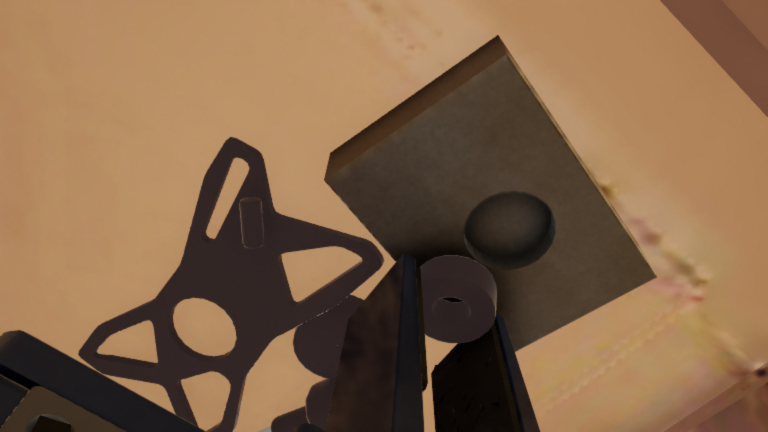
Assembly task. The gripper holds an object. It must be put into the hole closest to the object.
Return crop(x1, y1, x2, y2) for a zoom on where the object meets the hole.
crop(250, 110, 560, 420)
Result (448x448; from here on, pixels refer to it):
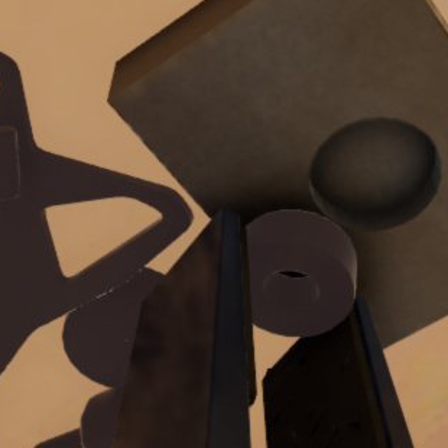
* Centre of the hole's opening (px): (374, 176)
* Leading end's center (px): (295, 256)
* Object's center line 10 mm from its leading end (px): (290, 292)
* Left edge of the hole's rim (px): (309, 187)
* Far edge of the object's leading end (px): (305, 301)
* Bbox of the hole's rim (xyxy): [308, 117, 441, 231]
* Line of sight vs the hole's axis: 32°
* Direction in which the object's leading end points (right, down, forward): [0.16, -0.57, 0.81]
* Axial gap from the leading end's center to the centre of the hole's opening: 3.4 mm
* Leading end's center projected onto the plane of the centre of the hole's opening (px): (293, 246)
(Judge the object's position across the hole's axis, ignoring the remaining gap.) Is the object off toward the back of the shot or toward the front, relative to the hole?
Toward the back
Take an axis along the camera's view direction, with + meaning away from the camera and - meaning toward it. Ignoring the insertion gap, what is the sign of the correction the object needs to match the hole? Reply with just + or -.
-
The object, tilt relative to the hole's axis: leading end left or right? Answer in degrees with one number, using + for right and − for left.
9
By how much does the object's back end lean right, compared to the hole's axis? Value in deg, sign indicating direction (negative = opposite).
-9
